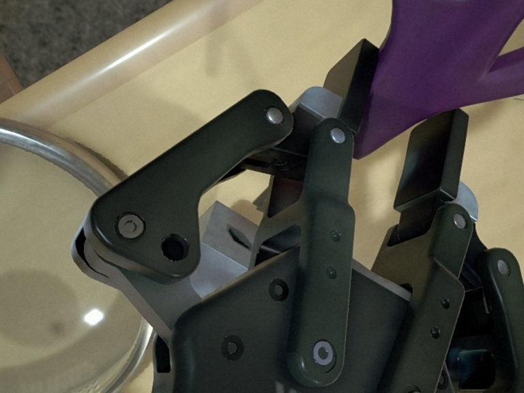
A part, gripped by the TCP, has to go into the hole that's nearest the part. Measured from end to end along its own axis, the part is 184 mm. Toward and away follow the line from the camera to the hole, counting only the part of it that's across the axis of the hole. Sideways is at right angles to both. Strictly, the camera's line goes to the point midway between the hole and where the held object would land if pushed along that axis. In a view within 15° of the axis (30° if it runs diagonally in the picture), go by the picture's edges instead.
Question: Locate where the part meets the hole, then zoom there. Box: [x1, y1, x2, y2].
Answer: [190, 180, 290, 280]
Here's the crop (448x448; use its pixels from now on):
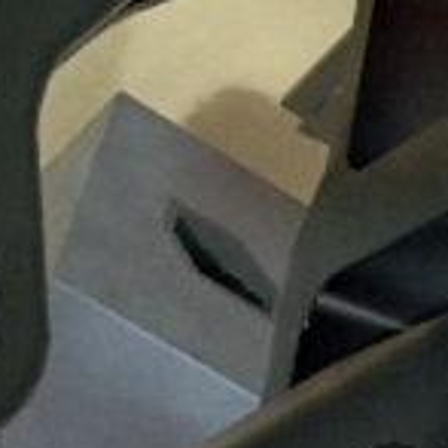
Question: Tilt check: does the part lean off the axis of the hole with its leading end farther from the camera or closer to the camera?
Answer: farther
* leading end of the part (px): (311, 128)
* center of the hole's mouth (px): (225, 261)
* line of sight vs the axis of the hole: 44°
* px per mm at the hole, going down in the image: 8.7
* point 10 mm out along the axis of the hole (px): (272, 220)
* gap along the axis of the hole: 0.0217 m
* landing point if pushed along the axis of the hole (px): (207, 221)
